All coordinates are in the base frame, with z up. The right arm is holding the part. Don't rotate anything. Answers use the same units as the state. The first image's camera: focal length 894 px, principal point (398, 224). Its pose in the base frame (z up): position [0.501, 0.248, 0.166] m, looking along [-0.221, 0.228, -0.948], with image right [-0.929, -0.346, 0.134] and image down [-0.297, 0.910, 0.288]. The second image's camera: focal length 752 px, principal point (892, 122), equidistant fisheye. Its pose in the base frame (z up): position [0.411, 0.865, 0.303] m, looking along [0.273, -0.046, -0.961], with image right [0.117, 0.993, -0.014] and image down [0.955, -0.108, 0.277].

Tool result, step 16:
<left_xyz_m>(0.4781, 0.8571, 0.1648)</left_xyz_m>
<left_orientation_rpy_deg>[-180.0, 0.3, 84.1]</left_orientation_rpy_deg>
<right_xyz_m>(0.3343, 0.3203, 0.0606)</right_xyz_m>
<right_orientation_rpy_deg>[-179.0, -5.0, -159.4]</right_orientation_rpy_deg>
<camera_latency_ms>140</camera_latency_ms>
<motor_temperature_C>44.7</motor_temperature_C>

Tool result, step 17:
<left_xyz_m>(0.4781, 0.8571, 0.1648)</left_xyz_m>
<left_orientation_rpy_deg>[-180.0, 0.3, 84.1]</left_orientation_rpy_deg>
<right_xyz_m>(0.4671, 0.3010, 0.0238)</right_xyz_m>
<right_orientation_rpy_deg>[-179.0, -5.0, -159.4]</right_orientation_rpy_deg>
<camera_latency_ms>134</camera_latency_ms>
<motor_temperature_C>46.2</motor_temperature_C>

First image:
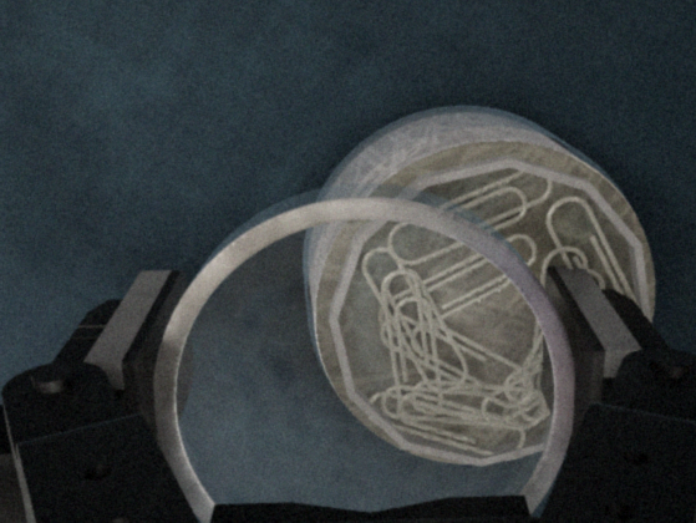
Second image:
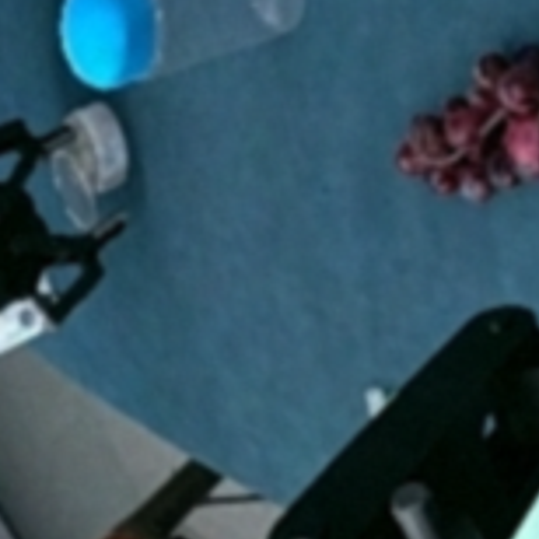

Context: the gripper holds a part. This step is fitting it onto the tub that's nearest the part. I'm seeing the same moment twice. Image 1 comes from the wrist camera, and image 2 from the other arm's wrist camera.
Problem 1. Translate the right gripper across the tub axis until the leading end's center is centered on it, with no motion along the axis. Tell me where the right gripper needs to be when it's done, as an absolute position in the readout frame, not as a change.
(0.4482, 0.2884, 0.0238)
